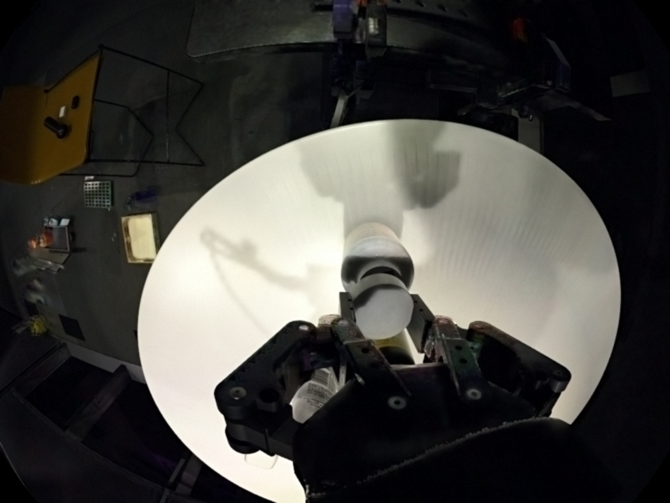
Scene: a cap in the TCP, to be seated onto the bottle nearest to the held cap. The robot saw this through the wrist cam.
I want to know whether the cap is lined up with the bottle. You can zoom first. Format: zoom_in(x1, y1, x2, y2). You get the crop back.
zoom_in(330, 230, 430, 330)
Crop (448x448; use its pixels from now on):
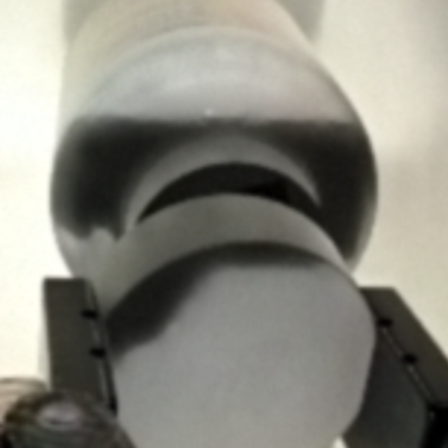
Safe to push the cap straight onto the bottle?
No. Swing the cap's rear end 4° to the left and 4° toward the viewer, pivoting on its leading end. Move the cap 4 mm to the right and 3 mm toward the viewer. Then push it straight on.
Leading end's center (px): [217, 320]
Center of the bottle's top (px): [230, 259]
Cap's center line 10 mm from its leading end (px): [229, 357]
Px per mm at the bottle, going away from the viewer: 6.1
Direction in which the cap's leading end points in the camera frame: [-0.03, -0.33, 0.94]
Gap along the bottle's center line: 12 mm
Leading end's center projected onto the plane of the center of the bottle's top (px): [210, 284]
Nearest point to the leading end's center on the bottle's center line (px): [238, 293]
